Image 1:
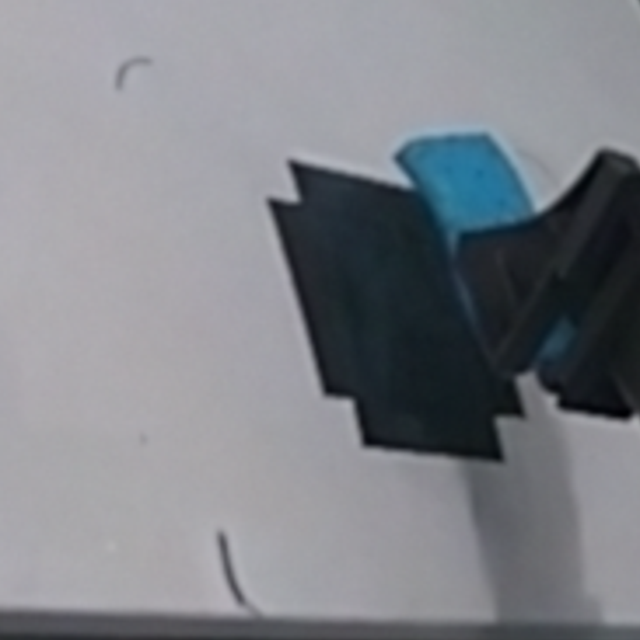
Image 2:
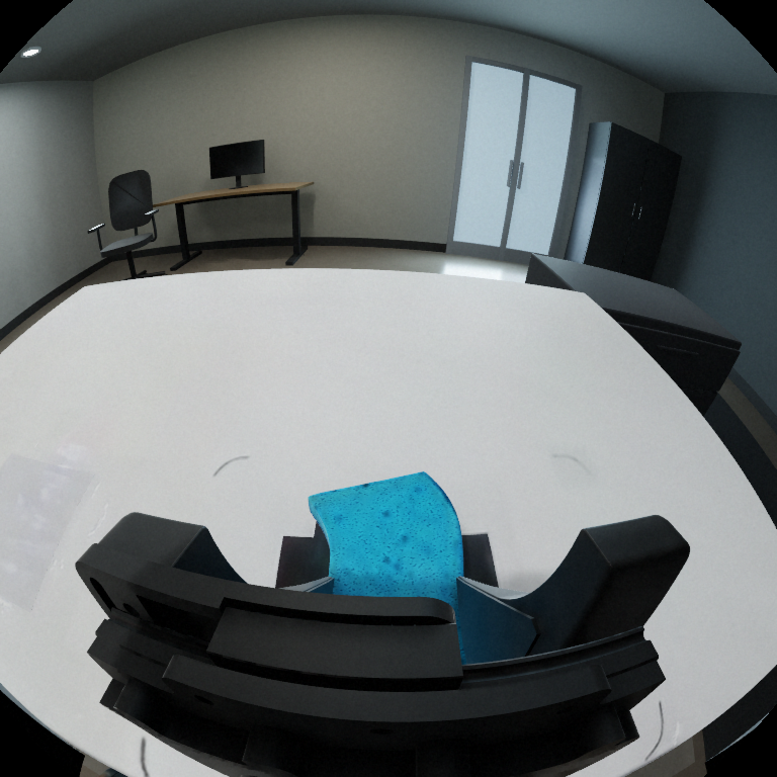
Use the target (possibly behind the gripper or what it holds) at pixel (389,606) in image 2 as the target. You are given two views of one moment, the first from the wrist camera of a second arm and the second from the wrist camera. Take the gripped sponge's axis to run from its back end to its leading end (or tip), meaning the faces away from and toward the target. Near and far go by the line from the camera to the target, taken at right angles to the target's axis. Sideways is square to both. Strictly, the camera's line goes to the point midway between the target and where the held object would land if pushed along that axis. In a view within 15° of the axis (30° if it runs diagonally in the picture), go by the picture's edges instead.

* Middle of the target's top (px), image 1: [405, 308]
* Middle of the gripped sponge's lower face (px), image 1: [486, 259]
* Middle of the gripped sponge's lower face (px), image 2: [393, 589]
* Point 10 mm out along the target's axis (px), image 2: [390, 602]
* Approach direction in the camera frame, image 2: [-0.06, 0.79, 0.61]
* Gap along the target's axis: 60.5 mm
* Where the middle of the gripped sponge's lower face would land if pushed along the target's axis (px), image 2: [386, 618]
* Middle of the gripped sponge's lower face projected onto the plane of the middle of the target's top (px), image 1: [407, 322]
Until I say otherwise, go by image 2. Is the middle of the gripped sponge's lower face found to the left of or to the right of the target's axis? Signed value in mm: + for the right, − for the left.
-0.1
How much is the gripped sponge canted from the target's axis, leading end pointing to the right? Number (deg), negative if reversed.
0
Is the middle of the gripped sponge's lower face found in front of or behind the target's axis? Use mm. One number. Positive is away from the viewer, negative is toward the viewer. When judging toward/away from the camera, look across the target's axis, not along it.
-8.5
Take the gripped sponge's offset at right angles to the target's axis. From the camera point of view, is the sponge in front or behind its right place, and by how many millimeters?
In front, 8.5 mm
